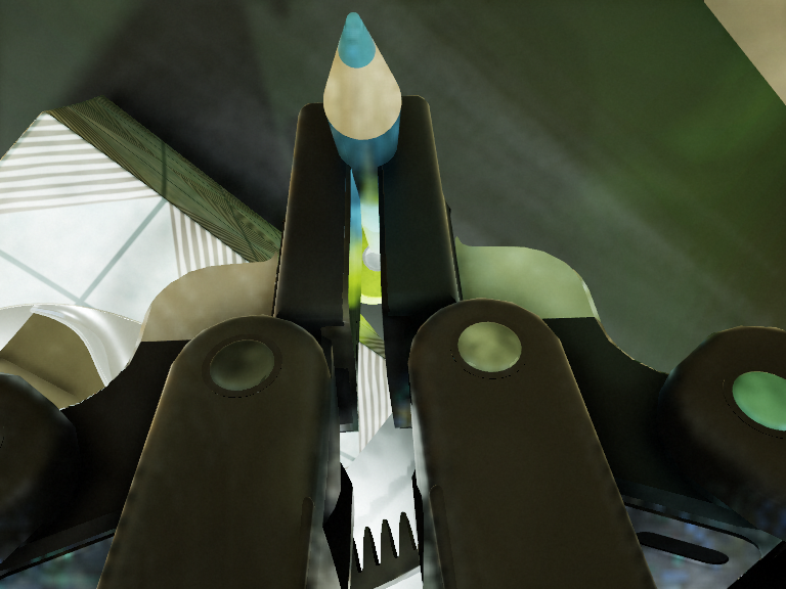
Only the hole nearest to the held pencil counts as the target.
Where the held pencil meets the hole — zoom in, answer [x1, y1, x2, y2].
[330, 190, 440, 300]
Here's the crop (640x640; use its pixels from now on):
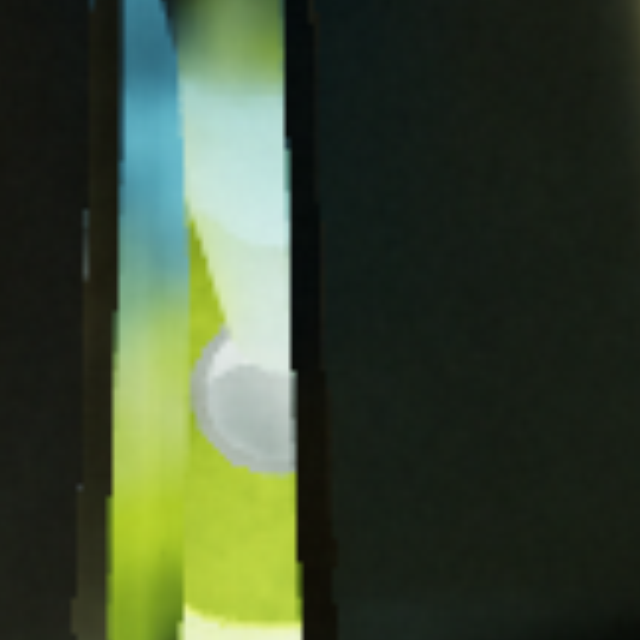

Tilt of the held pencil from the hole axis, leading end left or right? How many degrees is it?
right, 7 deg

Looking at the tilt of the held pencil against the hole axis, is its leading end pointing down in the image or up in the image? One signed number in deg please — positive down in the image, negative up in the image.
-9

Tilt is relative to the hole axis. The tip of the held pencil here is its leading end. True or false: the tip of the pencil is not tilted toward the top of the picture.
False

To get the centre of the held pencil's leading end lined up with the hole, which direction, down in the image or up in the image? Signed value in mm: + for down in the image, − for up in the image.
-1.7

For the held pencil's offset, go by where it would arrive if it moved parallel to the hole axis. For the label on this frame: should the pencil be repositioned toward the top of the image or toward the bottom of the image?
Top

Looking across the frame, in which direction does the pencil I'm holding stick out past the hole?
To the left.

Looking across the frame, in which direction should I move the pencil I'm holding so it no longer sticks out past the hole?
To the right.
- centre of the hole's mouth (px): [274, 392]
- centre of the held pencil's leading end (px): [283, 319]
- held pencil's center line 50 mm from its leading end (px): [274, 233]
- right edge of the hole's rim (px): [342, 394]
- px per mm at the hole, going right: 14.3
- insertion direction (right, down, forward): [-0.13, 0.15, 0.98]
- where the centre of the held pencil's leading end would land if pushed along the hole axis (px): [239, 415]
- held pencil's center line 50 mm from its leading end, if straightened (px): [399, 64]
